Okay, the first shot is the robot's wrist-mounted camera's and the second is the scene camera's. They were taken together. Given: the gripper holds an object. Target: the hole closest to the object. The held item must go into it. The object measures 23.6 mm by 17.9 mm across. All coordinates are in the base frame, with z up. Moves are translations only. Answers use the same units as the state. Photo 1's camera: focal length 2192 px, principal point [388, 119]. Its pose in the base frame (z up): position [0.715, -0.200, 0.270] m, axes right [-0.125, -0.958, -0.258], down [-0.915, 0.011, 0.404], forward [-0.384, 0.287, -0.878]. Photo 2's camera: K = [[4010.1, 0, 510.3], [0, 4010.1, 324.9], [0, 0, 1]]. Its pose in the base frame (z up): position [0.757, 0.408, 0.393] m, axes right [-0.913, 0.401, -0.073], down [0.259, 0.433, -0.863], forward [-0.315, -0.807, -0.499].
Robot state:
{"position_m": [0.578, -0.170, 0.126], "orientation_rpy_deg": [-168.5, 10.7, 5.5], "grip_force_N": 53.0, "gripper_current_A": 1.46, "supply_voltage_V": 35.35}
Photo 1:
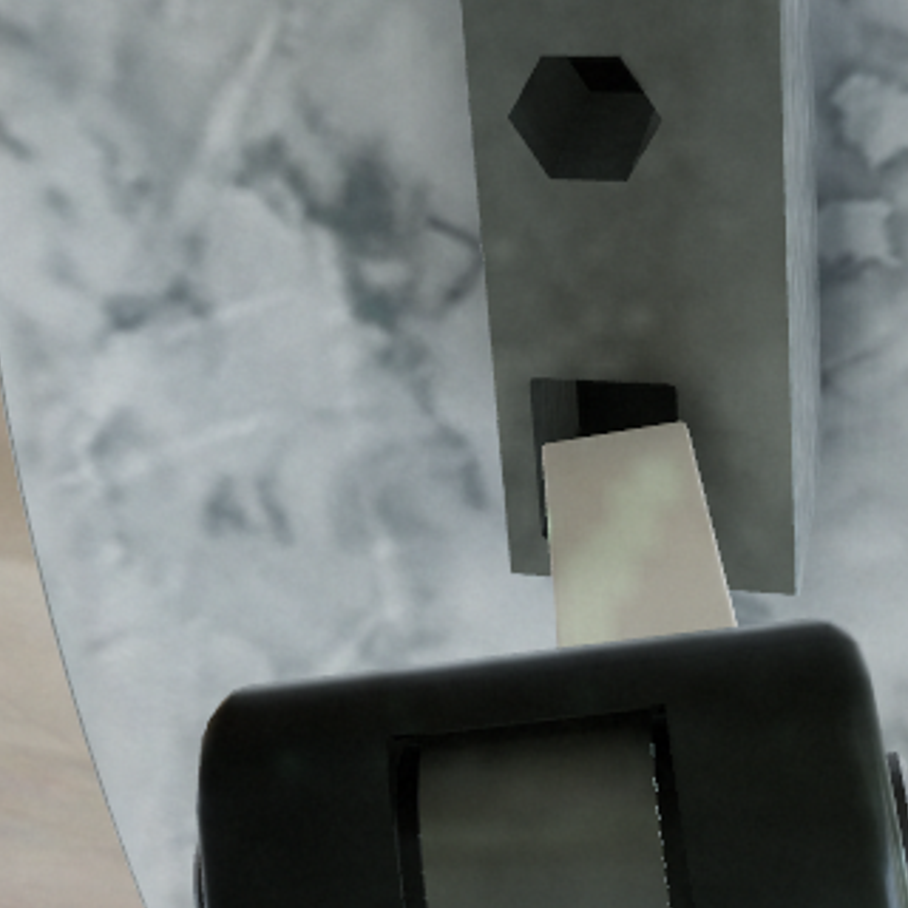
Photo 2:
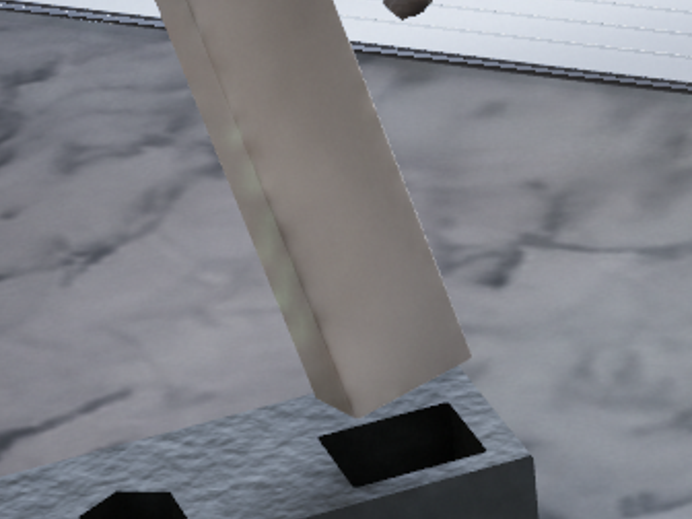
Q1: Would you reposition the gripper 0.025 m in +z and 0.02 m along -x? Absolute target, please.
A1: [0.558, -0.170, 0.151]
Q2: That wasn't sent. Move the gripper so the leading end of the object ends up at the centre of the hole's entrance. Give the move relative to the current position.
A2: [0.001, 0.004, -0.010]
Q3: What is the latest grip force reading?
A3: 53.0 N
